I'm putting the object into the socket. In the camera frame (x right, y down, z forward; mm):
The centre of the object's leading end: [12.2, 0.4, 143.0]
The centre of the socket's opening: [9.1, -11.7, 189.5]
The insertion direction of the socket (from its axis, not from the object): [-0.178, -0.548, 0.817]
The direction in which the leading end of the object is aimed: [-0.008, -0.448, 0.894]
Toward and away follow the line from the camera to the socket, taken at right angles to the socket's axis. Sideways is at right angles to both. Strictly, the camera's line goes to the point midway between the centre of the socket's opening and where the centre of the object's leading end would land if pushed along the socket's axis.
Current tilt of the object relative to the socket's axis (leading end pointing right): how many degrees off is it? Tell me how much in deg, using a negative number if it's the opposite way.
6
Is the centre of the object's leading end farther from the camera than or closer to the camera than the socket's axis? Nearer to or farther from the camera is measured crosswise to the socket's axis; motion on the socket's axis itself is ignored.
closer
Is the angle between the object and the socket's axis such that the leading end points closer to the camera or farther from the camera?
farther
